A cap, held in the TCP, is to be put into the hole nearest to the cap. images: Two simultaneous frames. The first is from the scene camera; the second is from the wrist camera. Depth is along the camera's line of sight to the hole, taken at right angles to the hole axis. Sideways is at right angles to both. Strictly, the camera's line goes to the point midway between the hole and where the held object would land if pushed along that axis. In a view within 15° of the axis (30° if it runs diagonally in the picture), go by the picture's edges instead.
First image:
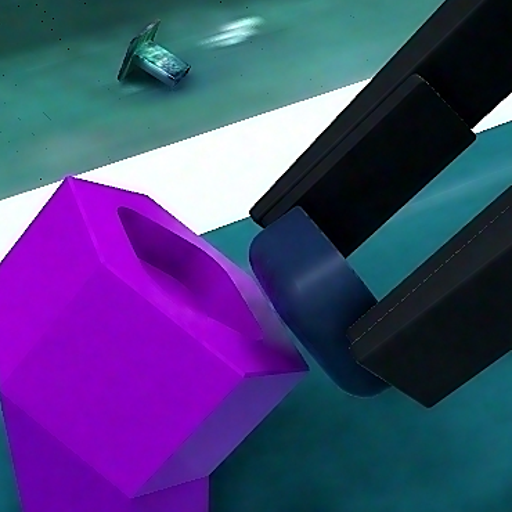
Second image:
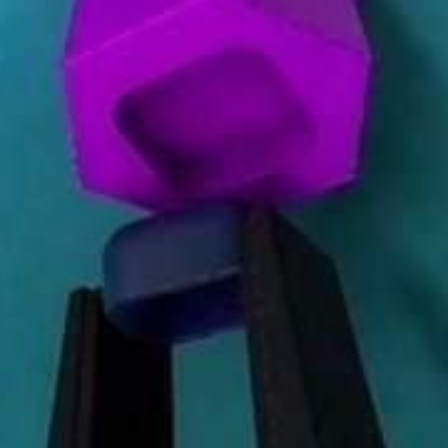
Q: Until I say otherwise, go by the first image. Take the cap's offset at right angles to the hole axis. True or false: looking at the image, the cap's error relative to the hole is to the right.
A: True
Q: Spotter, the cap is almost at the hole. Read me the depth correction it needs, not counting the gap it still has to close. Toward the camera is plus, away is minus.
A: -1.0 mm
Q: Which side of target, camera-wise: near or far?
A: Near.
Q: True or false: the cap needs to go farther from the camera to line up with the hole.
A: True
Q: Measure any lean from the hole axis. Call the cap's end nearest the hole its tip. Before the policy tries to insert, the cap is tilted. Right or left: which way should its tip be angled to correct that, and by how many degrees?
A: Right, 12 degrees
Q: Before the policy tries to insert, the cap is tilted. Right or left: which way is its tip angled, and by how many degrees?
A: Left, 12 degrees
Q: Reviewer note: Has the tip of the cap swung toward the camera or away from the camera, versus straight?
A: The tip has swung 11° toward the camera.
